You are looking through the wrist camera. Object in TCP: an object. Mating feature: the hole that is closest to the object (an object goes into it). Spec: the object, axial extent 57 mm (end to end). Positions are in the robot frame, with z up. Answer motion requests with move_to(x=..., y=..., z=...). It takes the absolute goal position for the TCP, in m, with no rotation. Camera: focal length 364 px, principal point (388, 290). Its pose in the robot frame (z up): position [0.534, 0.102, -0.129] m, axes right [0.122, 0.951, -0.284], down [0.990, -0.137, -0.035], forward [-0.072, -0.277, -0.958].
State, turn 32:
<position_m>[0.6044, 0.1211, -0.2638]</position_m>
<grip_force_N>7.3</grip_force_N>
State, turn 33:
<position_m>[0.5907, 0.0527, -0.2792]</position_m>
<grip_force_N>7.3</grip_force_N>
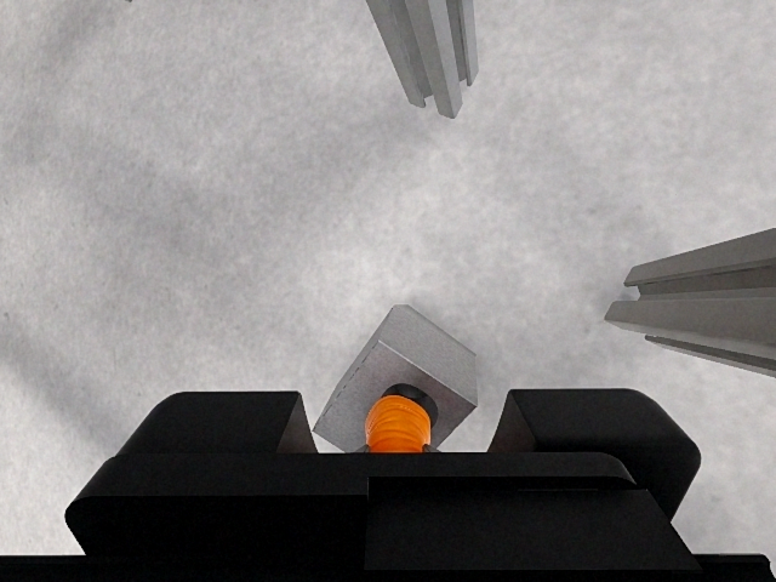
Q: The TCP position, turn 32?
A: [0.6044, 0.1211, -0.2638]
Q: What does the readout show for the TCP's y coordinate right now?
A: 0.0527 m
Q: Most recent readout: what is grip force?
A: 7.3 N
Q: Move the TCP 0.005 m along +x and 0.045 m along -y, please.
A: move_to(x=0.5957, y=0.0077, z=-0.2792)
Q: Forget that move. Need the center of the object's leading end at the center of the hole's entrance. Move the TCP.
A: move_to(x=0.5890, y=0.0539, z=-0.2947)
